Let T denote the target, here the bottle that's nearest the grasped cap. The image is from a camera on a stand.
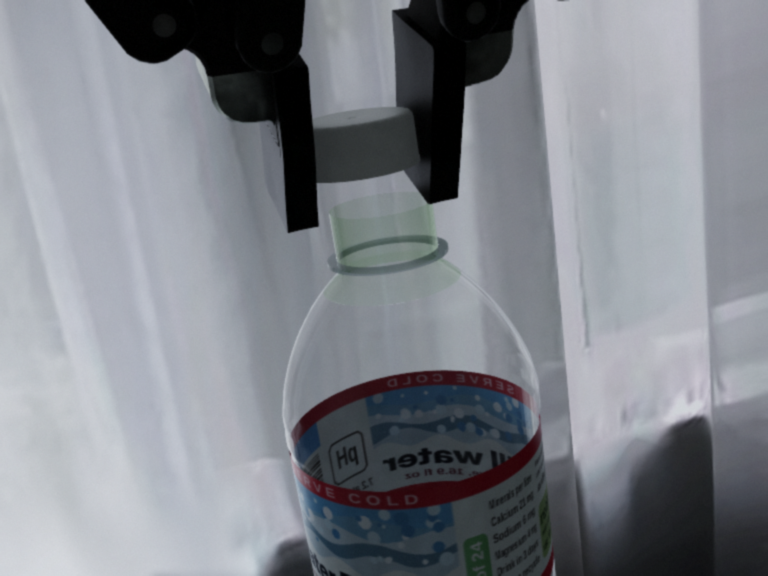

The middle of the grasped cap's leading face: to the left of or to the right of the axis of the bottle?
Left
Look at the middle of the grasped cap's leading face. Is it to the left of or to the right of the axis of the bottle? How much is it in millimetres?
Left, 3.4 mm
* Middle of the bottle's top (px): [387, 250]
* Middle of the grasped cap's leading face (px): [359, 167]
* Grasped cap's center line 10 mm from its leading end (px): [352, 122]
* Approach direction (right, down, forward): [0.14, 0.94, 0.30]
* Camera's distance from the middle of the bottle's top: 20.1 cm
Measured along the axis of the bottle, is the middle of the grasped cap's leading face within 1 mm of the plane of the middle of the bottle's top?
No
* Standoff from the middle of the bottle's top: 20.4 mm
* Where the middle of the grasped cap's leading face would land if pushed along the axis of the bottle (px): [372, 254]
